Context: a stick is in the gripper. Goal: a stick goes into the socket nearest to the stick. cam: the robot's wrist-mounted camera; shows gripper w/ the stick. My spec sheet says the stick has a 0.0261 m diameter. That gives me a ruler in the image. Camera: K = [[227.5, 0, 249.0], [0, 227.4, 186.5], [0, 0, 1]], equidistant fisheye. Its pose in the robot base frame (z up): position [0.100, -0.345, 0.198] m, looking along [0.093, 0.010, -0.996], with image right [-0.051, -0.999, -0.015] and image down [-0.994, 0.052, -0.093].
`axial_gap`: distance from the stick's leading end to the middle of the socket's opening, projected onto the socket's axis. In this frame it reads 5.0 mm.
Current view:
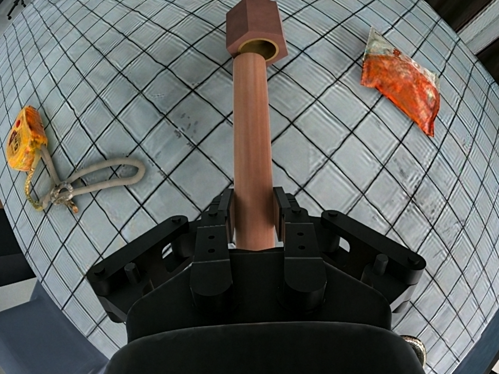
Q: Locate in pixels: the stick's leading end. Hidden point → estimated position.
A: (249, 61)
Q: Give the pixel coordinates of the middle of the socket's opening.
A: (258, 51)
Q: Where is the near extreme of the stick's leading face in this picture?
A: (248, 51)
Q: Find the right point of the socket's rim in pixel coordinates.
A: (276, 50)
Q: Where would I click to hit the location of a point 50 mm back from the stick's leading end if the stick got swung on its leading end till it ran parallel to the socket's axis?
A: (252, 115)
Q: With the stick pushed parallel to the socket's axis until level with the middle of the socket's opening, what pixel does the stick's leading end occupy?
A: (249, 57)
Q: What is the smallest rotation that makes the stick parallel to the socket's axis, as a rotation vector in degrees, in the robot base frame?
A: [0, -2, 1]
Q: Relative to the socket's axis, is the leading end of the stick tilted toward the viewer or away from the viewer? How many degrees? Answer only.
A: Away, 1.8 deg
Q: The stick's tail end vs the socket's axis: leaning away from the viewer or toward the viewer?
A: Toward
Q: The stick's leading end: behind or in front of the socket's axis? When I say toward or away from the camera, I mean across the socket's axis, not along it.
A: Behind
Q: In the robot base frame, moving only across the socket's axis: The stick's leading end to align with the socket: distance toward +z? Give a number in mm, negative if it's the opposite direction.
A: +7.4
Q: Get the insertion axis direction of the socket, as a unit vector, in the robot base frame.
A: [1.00, 0.00, 0.00]
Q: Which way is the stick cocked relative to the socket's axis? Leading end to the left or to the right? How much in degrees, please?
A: Right, 1.3 deg
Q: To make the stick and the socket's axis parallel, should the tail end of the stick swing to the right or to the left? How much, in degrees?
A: Right, 1.3 deg
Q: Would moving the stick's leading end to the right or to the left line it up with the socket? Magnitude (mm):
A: Right, 7.9 mm
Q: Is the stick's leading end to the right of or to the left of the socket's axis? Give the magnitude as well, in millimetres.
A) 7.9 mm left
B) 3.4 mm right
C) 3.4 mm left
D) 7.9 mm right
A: A
